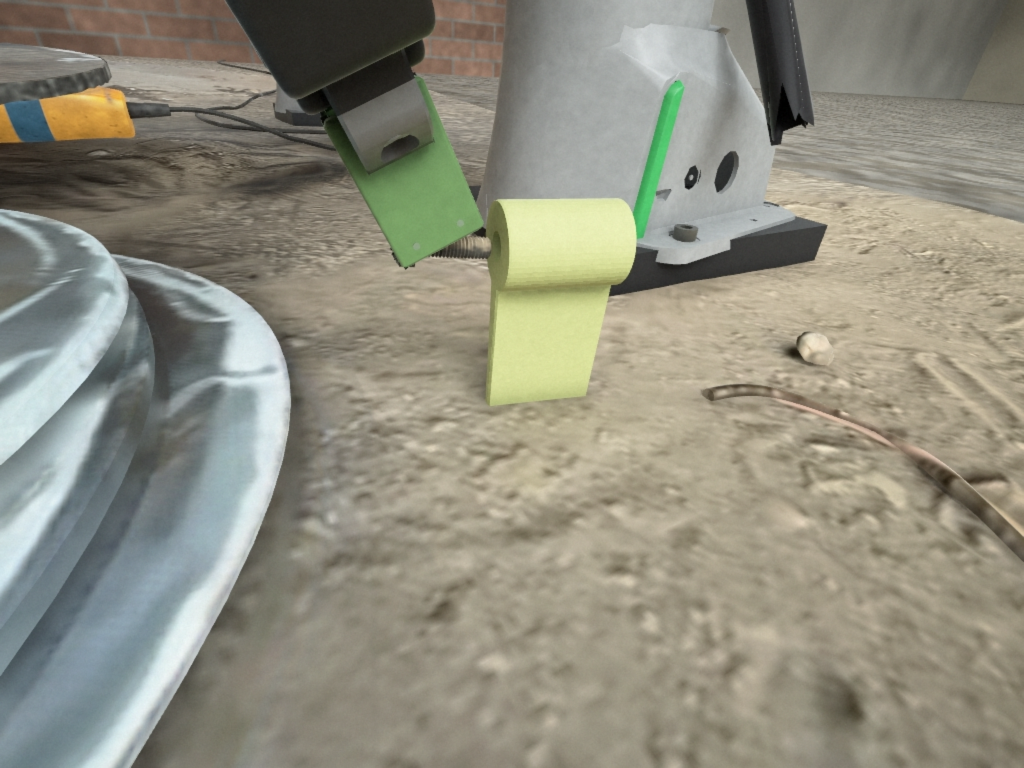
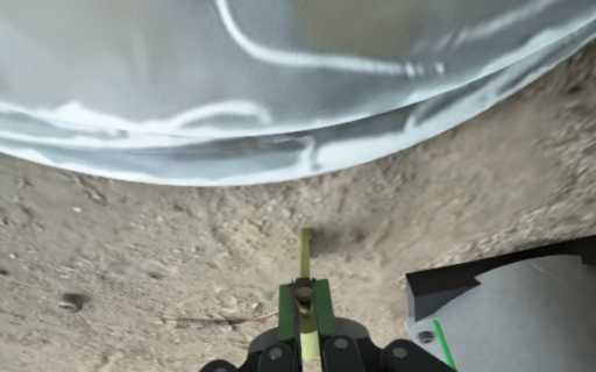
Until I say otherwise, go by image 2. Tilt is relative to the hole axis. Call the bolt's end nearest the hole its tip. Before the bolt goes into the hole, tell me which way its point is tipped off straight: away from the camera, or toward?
Away
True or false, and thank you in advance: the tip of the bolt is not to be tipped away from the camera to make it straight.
True
